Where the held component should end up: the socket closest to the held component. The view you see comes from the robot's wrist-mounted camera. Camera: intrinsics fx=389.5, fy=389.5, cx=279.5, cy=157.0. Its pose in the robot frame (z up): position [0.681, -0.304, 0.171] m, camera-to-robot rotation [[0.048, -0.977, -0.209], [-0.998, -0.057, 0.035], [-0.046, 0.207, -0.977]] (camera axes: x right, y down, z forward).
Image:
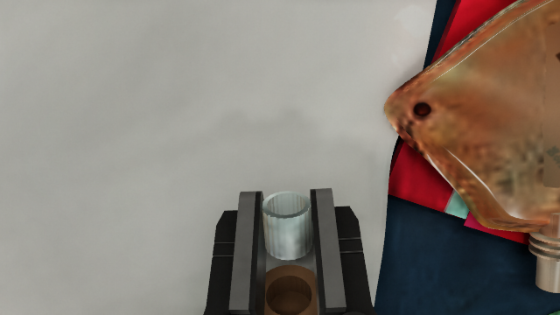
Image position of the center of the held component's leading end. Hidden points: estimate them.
(288, 245)

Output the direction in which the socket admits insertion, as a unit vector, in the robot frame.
[-0.90, -0.11, -0.42]

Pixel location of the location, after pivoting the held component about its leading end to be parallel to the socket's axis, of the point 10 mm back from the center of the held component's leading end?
(286, 224)

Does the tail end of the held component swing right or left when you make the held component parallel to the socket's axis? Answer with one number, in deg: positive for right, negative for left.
-2

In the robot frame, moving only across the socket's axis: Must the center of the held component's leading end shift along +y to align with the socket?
yes

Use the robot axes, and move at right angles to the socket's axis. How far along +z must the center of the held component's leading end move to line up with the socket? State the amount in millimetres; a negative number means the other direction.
+4

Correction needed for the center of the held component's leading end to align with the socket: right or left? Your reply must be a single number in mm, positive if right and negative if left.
-2

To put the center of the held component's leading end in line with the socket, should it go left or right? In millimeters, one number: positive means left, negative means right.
+2

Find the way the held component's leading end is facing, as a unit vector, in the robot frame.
[-0.96, -0.10, -0.26]

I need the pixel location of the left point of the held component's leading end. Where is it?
(265, 247)

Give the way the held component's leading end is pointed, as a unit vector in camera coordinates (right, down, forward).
[0.06, 0.89, 0.45]

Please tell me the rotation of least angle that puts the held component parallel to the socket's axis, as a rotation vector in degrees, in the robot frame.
[1, -10, 1]

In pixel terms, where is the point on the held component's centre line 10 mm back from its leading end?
(287, 220)

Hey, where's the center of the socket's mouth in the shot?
(288, 294)

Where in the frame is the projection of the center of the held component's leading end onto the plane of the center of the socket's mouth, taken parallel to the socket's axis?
(292, 284)

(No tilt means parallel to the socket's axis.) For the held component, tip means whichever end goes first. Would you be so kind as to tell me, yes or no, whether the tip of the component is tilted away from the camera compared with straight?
No

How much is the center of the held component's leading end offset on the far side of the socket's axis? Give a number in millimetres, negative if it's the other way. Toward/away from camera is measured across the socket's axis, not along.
+4

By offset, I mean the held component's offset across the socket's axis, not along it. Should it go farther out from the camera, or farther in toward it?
Farther in toward the camera, 4 mm.
